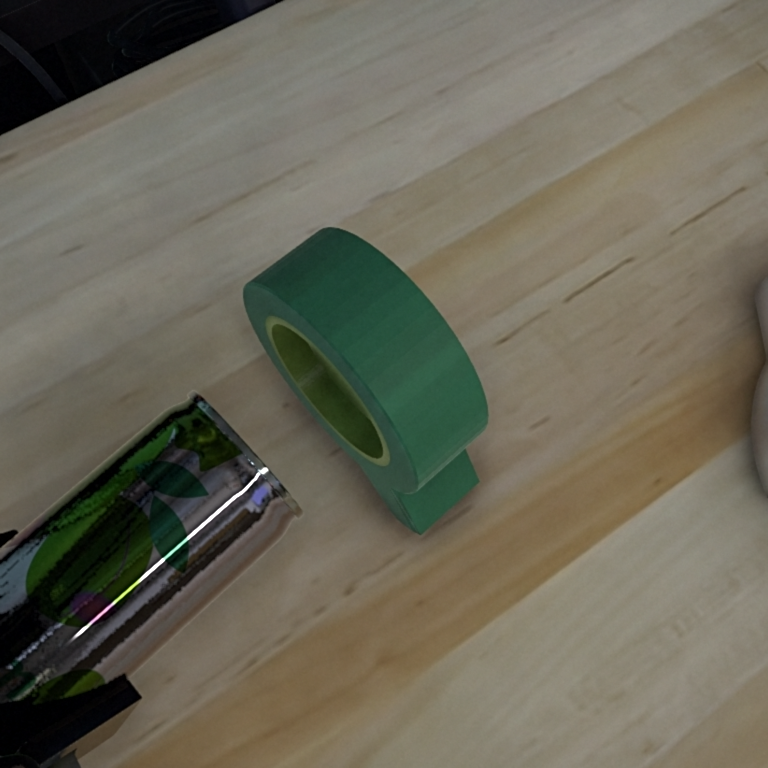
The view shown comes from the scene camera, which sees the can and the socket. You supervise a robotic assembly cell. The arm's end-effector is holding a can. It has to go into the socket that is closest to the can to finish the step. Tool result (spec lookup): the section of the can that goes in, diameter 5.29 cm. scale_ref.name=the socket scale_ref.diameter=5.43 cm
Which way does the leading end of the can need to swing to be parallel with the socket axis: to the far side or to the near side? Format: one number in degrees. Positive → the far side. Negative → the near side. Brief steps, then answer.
If it were straight, the can would be seen about 84° from end-on
It's seen about 88° from end-on
Its back end leans 88 - 84 = 4° to the far side, so its leading end points to the near side
Final answer: 4

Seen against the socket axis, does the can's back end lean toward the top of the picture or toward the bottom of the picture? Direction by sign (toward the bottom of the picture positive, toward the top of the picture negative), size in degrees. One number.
2

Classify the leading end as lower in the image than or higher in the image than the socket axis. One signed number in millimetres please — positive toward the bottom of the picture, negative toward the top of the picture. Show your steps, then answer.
Leading end at (249, 452), socket at (326, 392)
Gap along the axis ≈ 30.8 mm
Pushed straight in, it lands at (324, 391)
Its miss has a component of 2.3 px toward the top of the picture
Scale that way ≈ 3.13 px/mm
Offset = 2.3 / 3.13 = 0.7 mm
Final answer: -0.7

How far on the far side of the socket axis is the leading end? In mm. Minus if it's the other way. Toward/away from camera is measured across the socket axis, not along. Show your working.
Leading end at (249, 452), socket at (326, 392)
Gap along the axis ≈ 30.8 mm
Pushed straight in, it lands at (324, 391)
Its miss has a component of 0.0 px to the far side
Scale that way ≈ 0.7 px/mm
Offset = 0.0 / 0.7 = 0.0 mm
Final answer: 0.0
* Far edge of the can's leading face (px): (246, 454)
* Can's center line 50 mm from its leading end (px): (121, 564)
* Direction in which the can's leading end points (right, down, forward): [0.73, -0.65, 0.21]
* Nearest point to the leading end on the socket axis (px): (250, 453)
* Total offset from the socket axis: 0.7 mm
